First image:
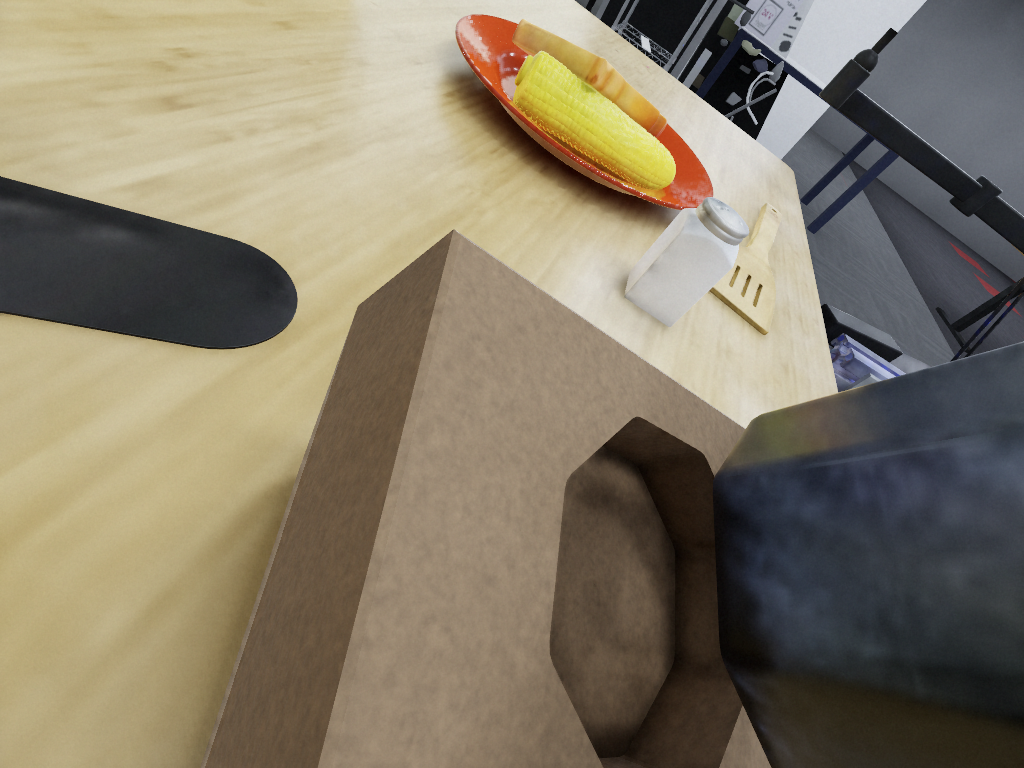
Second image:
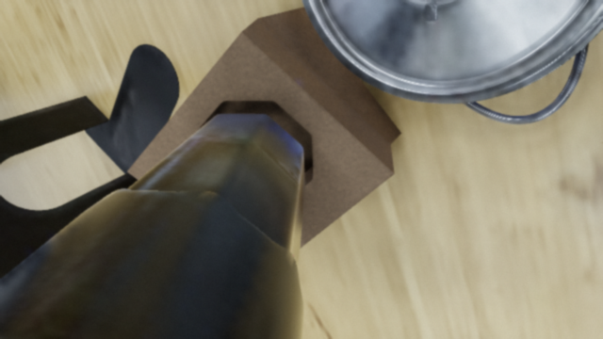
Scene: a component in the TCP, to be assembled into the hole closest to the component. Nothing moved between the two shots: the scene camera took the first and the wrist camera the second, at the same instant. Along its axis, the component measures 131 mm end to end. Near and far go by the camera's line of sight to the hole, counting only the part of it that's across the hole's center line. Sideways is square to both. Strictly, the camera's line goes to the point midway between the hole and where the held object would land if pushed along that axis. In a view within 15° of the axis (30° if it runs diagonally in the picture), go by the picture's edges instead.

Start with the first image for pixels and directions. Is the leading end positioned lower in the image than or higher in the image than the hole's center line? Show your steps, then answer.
Leading end at (793, 589), hole at (671, 590)
Gap along the axis ≈ 18.4 mm
Pushed straight in, it lands at (685, 583)
Its miss has a component of 8.3 px toward the top of the picture
Scale that way ≈ 6.05 px/mm
Offset = 8.3 / 6.05 = 1.4 mm
Answer: Higher

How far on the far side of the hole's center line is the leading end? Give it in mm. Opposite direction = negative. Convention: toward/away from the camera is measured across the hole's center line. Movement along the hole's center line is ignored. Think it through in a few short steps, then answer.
The first image: leading end at (793, 589), hole at (671, 590)
The second image: leading end at (248, 166), hole at (254, 156)
Let g be the gap along the axis, d the offset away from the first image's camera, and s the offset downward in the first image
s ≈ -1.4 mm
In the first image it looks 18.1 mm out along the axis: 0.85 g + 0.53 d = 18.1
In the second image it looks 5.0 mm out along the axis: 0.5 g - 0.85 d + 0.16 s = 5.0
Solving: g = 18.4 mm, d = 4.7 mm
Answer: +4.7

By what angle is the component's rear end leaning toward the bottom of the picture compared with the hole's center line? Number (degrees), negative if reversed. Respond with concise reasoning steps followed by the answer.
Leading end at (793, 589)
20 mm back along its center line: (962, 597)
If it were straight, that would be at (962, 600)
The difference has a component of 2.8 px toward the top of the picture
At about 8.85 px/mm, that's 2.8 / 8.85 = 0.3 mm
Its rear end leans asin(0.3 / 20) = 1° that way, so its leading end points toward the bottom of the picture
Answer: -1

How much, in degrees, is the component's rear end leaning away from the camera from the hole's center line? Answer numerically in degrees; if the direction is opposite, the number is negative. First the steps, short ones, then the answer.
If it were straight, the component would be seen about 69° from end-on
It's seen about 70° from end-on
Its rear end leans 70 - 69 = 1° further from the camera, so its leading end points nearer to the camera
Answer: +1
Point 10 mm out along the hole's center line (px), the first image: (726, 594)
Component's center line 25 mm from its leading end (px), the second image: (234, 194)
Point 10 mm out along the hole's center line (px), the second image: (249, 166)
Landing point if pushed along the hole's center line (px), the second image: (257, 148)

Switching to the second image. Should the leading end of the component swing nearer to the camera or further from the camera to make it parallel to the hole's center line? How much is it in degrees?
1 degree nearer
